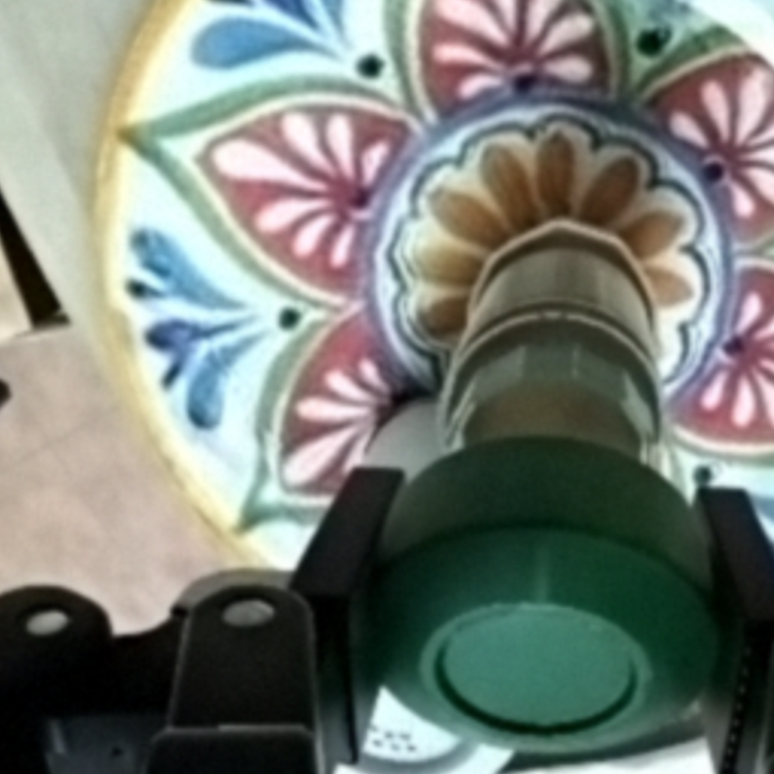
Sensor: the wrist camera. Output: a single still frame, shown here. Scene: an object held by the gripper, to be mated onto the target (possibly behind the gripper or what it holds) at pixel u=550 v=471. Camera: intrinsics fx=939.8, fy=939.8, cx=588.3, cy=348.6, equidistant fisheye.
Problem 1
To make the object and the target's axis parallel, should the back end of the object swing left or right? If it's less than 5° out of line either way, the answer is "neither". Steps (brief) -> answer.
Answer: Leading end at (544, 561)
10 mm back along its center line: (540, 622)
If it were straight, that would be at (541, 607)
The difference has a component of 0.2 px left
At about 8.71 px/mm, that's 0.2 / 8.71 = 0.0 mm
Its back end leans asin(0.0 / 10) = 0° that way
Answer: neither
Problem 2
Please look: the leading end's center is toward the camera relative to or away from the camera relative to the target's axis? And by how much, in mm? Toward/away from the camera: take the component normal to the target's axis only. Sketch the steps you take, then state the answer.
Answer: Leading end at (544, 561), target at (550, 471)
Gap along the axis ≈ 35.5 mm
Pushed straight on, it lands at (553, 441)
Its miss has a component of 30.2 px toward the camera
Scale that way ≈ 5.67 px/mm
Offset = 30.2 / 5.67 = 5.3 mm
Answer: Toward, 5.3 mm
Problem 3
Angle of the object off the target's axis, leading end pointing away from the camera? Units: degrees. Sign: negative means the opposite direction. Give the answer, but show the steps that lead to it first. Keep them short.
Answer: If it were straight, the object would be seen about 32° from end-on
It's seen about 45° from end-on
Its back end leans 45 - 32 = 13° away from the camera, so its leading end points toward the camera
Answer: -13
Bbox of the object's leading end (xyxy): [384, 434, 706, 661]
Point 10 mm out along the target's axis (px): (547, 501)
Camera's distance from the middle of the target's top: 15.1 cm
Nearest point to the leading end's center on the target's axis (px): (540, 596)
